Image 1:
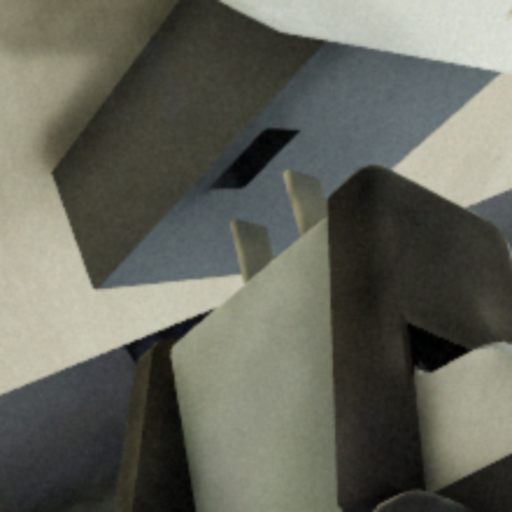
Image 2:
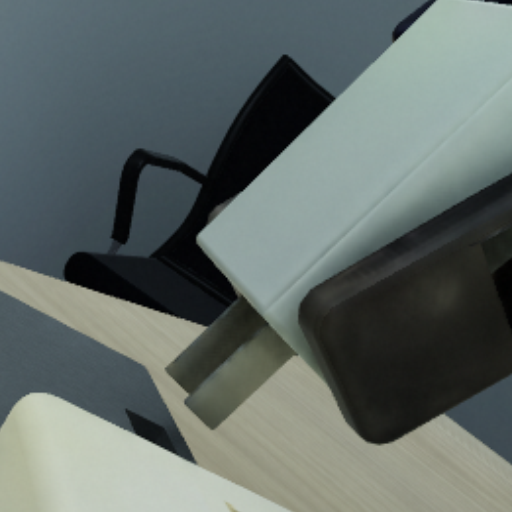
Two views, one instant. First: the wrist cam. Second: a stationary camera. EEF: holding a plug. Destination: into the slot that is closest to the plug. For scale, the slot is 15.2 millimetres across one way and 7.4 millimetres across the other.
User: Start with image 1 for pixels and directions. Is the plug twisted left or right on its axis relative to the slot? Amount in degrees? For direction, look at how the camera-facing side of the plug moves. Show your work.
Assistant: Across its leading end, its midline runs from (245, 226) to (304, 172)
Matched to the slot, that would run from (245, 226) to (303, 172)
So it's rolled about 1° right
=> right, 1 deg

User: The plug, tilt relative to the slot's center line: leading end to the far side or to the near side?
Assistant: far side

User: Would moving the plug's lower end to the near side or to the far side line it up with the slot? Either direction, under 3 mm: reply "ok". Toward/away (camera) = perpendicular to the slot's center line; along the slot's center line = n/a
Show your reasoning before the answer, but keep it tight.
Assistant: Image 1: leading end at (273, 200), slot at (253, 160)
Image 2: leading end at (187, 399), slot at (154, 439)
Let g be the gap along the axis, d the offset away from image 1's camera, and s the offset to the right in image 1
s ≈ 0.0 mm
In image 1 it looks 6.4 mm out along the axis: 0.9 g + 0.44 d = 6.4
In image 2 it looks 0.9 mm across the axis (right is positive): -0.96 d - 0.26 s = 0.9
Solving: g = 7.6 mm, d = -0.9 mm
=> ok

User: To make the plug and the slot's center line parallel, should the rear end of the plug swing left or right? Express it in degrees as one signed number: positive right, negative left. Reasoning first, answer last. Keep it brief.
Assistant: Leading end at (273, 200)
30 mm back along its center line: (325, 400)
If it were straight, that would be at (371, 395)
The difference has a component of 41.9 px left
At about 8.05 px/mm, that's 41.9 / 8.05 = 5.2 mm
Its rear end leans asin(5.2 / 30) = 10° that way, so its leading end points right
=> 10
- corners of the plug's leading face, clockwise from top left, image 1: (228, 221), (287, 166), (320, 177), (261, 230)
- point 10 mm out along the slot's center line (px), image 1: (281, 216)
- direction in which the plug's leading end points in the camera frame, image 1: [-0.20, -0.76, 0.61]
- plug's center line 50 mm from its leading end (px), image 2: (458, 144)
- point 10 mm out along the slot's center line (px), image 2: (191, 382)
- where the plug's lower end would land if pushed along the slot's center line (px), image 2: (159, 442)
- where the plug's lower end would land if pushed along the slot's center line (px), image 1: (252, 157)

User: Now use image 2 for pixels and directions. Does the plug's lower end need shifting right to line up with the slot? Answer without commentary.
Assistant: no
